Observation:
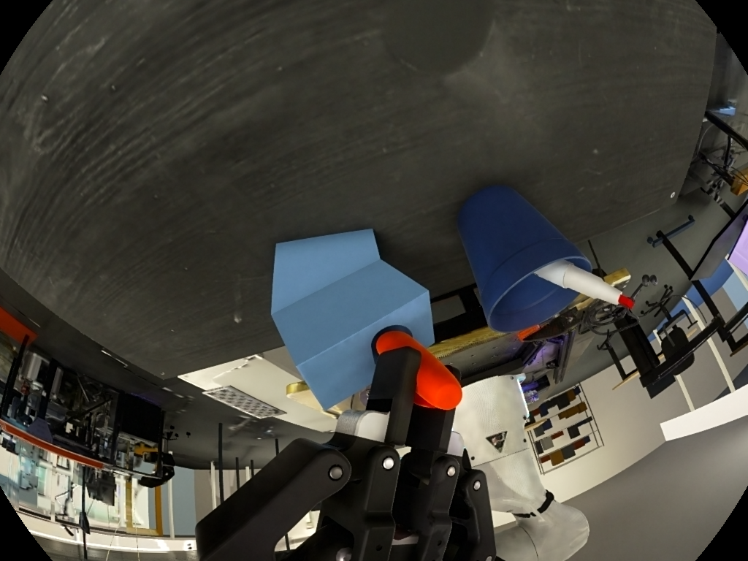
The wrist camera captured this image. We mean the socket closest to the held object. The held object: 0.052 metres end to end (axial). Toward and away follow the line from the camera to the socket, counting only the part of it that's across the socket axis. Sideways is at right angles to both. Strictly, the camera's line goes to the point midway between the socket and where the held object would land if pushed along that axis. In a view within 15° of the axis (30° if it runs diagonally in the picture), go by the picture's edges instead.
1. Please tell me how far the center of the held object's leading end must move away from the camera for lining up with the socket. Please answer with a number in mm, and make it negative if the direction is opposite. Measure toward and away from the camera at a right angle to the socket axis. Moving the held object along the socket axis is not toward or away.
0.3

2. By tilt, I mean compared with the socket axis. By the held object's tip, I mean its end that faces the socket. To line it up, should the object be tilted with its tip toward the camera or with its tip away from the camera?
Tilt it 19° with its tip toward the camera.

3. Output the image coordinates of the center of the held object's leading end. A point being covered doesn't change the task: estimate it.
(395, 348)

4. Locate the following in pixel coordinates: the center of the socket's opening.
(391, 343)

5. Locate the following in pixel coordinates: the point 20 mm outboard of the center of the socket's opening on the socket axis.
(415, 366)

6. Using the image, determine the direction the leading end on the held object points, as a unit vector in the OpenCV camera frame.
[-0.32, -0.17, 0.93]

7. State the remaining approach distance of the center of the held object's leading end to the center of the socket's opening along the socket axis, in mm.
3.9 mm

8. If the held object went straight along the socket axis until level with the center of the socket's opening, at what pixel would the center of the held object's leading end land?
(391, 343)

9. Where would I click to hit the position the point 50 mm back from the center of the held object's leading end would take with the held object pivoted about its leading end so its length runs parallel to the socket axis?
(463, 413)
